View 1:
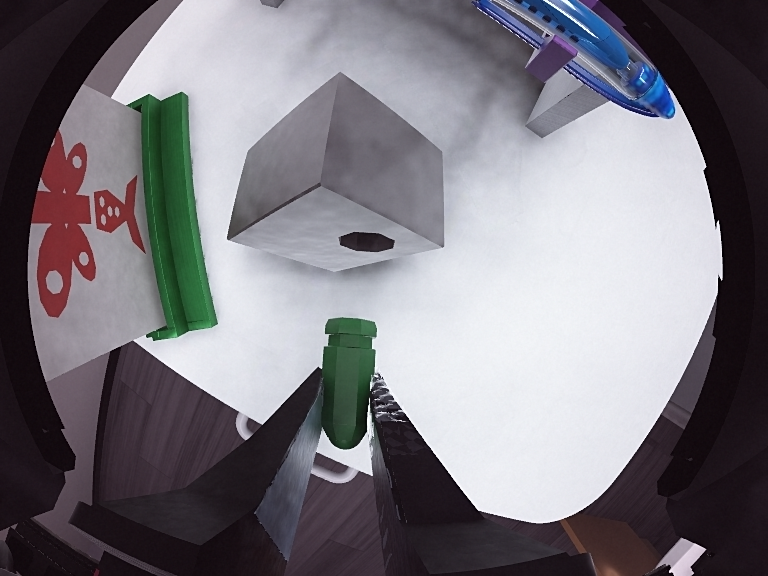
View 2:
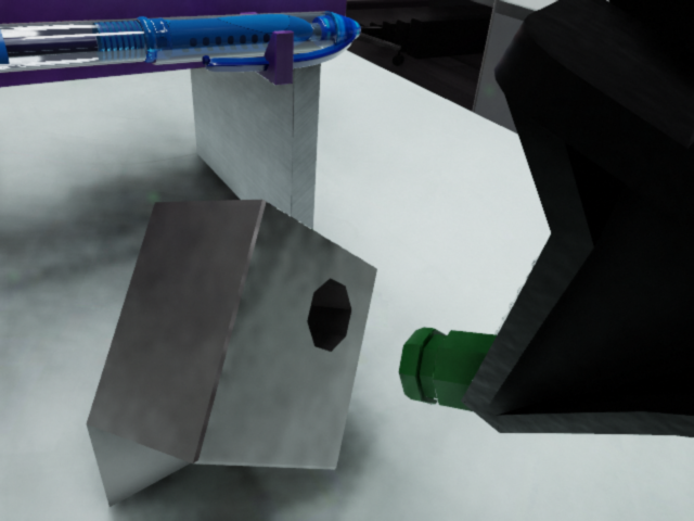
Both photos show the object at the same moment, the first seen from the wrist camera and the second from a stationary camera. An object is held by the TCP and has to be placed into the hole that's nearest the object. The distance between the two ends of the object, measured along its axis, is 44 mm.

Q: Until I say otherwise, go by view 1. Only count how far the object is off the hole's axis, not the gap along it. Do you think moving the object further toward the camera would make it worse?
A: No
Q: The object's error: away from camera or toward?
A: Away from the camera.
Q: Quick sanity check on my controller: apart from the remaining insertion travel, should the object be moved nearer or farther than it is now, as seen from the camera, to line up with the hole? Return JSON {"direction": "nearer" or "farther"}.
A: {"direction": "nearer"}
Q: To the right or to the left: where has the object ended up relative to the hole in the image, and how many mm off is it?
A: To the left, 3.0 mm
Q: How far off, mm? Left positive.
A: 3.0 mm
